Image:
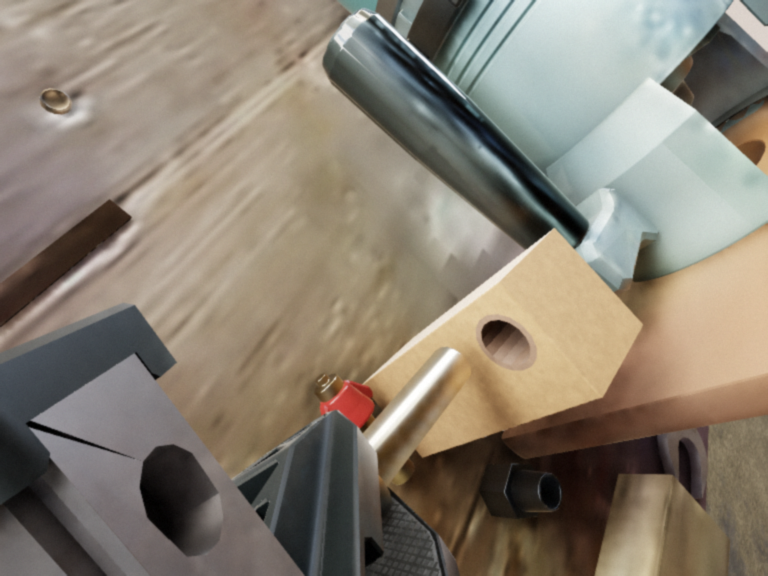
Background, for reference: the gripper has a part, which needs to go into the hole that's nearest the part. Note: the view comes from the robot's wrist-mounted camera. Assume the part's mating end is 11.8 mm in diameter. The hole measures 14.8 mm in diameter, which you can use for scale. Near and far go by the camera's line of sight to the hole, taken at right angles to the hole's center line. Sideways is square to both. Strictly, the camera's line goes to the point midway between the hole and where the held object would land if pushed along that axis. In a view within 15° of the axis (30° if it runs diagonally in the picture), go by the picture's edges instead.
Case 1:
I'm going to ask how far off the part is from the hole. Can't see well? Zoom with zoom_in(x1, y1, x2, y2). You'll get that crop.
zoom_in(340, 230, 580, 470)
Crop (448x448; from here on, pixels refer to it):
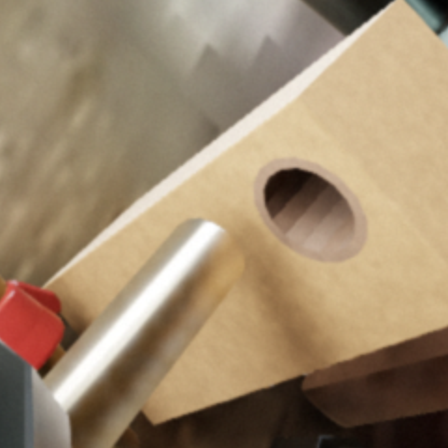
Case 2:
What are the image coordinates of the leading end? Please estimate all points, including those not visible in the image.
(210, 248)
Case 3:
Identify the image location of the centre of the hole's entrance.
(308, 211)
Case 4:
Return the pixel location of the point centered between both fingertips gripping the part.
(47, 412)
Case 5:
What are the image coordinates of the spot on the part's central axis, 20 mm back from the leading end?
(139, 336)
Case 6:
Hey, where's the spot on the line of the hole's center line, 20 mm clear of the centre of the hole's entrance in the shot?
(237, 292)
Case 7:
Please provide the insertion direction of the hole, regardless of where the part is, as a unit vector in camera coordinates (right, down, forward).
[0.63, -0.48, 0.61]
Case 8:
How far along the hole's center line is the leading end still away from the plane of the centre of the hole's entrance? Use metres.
0.0101 m
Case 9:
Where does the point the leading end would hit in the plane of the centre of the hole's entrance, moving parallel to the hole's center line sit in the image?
(245, 212)
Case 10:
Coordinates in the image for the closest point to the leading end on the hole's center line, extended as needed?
(274, 250)
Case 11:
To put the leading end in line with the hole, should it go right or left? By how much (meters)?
right, 0.0069 m
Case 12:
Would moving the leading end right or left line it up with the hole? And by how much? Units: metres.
right, 0.0069 m
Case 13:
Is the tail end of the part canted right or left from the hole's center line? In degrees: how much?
right, 3°
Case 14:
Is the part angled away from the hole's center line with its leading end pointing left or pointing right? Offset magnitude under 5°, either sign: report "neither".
neither
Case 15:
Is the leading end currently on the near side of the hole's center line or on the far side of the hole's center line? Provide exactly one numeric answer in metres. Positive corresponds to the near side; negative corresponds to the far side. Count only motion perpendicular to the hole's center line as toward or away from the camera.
-0.0096
